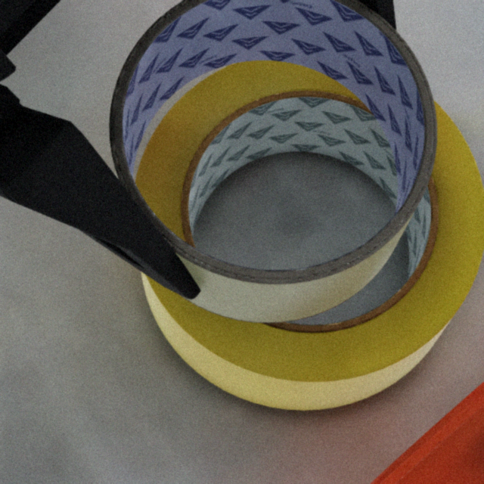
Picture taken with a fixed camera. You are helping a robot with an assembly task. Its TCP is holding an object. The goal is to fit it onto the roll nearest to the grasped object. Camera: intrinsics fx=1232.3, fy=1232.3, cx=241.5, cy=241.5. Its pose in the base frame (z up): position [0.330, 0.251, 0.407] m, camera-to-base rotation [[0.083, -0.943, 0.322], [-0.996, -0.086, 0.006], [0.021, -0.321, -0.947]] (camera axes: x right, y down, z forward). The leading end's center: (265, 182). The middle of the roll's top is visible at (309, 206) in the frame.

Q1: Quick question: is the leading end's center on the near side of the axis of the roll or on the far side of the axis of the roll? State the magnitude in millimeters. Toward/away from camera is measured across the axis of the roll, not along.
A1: 7 mm to the near side

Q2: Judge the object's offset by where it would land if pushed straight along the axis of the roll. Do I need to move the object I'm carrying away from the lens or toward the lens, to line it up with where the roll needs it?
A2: I need to move it away from the lens.

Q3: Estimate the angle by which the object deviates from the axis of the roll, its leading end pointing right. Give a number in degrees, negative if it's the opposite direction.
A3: -0.8

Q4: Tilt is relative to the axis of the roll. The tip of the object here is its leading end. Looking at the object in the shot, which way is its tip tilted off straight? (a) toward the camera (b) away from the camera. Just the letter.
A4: b

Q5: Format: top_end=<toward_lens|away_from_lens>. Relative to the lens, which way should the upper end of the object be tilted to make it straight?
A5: top_end=away_from_lens

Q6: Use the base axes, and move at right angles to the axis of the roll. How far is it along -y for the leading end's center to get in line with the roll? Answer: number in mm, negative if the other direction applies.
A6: 15

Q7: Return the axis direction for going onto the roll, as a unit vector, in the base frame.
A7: [0.00, 0.00, -1.00]

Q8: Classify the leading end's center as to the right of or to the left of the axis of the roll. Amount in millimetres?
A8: 14 mm left

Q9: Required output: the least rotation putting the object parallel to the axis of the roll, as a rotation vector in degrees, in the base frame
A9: [-1, 3, 0]
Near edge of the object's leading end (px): (242, 321)
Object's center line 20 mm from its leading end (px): (269, 158)
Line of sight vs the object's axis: 19.1°
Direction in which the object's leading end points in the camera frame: [-0.03, 0.28, 0.96]
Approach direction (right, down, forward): [-0.02, 0.32, 0.95]
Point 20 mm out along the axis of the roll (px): (314, 183)
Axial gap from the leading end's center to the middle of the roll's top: 33 mm
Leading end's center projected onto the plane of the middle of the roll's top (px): (261, 220)
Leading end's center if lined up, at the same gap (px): (318, 167)
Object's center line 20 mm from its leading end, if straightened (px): (268, 155)
